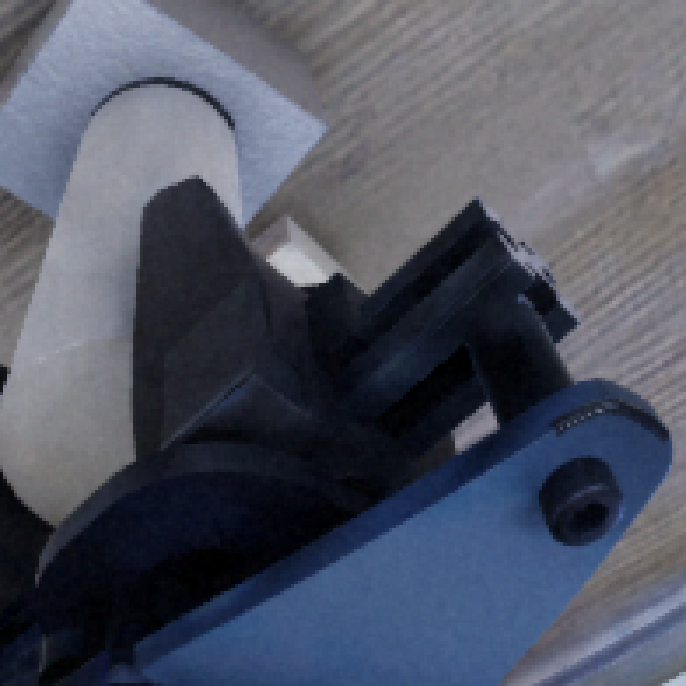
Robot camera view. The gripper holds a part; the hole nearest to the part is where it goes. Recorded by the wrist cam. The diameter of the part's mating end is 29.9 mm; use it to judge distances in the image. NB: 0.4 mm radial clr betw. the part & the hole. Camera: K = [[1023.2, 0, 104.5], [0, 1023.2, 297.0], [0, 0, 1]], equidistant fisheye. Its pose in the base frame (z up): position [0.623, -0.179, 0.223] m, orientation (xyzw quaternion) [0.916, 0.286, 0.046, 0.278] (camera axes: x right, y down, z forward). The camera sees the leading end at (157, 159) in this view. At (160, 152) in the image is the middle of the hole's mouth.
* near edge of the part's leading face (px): (162, 84)
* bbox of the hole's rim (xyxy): [80, 77, 239, 222]
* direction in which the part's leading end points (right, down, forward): [0.09, -0.48, 0.87]
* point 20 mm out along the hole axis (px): (156, 199)
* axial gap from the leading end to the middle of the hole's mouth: 3 mm
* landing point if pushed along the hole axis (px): (158, 153)

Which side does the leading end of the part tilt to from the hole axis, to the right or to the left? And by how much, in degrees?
1 degree right

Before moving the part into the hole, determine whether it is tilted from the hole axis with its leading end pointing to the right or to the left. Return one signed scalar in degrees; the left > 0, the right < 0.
-1

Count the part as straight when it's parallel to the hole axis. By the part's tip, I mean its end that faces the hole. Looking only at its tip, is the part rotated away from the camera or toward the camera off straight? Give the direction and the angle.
Away from the camera, 3°

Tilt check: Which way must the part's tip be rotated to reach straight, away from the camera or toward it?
The tip must be rotated 3° toward the camera.

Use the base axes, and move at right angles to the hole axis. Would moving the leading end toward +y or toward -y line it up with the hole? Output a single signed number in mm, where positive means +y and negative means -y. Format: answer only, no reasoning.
0

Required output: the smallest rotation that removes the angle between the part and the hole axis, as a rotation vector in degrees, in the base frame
[3, 3, 0]

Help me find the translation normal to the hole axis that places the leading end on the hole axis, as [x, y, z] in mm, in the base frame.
[0.1, 0.4, 0.0]
